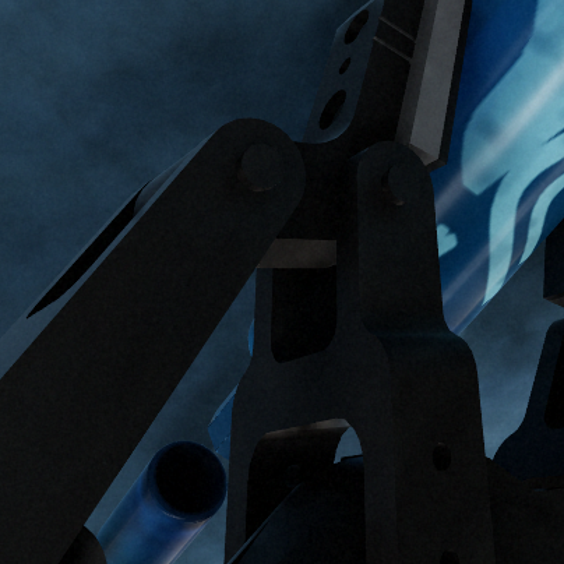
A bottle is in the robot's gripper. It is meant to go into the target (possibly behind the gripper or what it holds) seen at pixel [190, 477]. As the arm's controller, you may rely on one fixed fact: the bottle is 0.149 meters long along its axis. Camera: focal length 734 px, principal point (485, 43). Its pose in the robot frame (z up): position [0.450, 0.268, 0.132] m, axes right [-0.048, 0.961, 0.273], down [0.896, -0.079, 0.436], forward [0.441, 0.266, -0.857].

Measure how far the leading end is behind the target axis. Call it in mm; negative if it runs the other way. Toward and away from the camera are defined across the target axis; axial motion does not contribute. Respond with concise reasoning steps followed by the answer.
Leading end at (237, 434), target at (190, 477)
Gap along the axis ≈ 14.0 mm
Pushed straight in, it lands at (203, 478)
Its miss has a component of 7.5 px away from the viewer
Scale that way ≈ 4.22 px/mm
Offset = 7.5 / 4.22 = 1.8 mm
Answer: +1.8
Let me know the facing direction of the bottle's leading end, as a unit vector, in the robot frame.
[0.80, -0.59, 0.00]
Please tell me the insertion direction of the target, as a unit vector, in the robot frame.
[0.81, -0.58, 0.00]
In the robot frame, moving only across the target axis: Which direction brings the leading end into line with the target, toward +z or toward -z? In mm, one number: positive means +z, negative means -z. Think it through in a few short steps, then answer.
Move to the right ≈ -2.2 mm, along [0.49, 0.69, 0.53]
Move away from the viewer ≈ -1.8 mm, along [0.31, 0.44, -0.85]
z: -2.2 × 0.53 + -1.8 × -0.85 = 0.4 mm
Answer: +0.4
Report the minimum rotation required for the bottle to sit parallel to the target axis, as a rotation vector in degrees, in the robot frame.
[0, 0, 1]
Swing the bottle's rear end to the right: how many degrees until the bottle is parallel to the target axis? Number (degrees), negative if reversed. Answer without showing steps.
-1
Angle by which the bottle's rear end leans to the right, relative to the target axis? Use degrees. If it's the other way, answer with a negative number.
+1
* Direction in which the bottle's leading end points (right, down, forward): [-0.61, 0.77, 0.20]
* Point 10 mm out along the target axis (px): (215, 446)
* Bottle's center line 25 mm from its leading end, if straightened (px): (302, 353)
